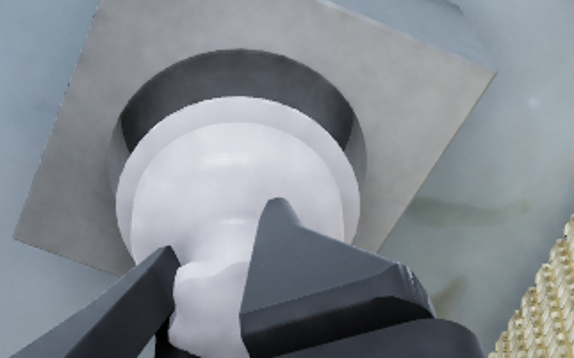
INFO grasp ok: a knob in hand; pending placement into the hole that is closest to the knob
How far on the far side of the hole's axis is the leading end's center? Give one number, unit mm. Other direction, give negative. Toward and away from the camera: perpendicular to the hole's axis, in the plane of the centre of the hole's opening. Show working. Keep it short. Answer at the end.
Leading end at (236, 205), hole at (235, 169)
Gap along the axis ≈ 5.2 mm
Pushed straight in, it lands at (236, 193)
Its miss has a component of 23.2 px further from the camera
Scale that way ≈ 3.85 px/mm
Offset = 23.2 / 3.85 = 6.0 mm
Final answer: 6.0
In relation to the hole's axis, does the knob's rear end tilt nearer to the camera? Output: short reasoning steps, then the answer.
If it were straight, the knob would be seen about 32° from end-on
It's seen about 30° from end-on
Its rear end leans 32 - 30 = 2° nearer to the camera, so its leading end points further from the camera
Final answer: Yes
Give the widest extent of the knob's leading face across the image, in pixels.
238
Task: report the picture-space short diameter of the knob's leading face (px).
204
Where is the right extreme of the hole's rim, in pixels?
(366, 168)
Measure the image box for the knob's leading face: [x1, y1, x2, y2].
[119, 96, 357, 300]
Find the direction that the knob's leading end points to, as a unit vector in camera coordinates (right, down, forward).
[0.08, -0.52, 0.85]
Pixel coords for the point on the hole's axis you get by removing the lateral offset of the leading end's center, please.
(235, 181)
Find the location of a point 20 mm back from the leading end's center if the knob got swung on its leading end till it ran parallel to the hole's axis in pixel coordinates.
(236, 257)
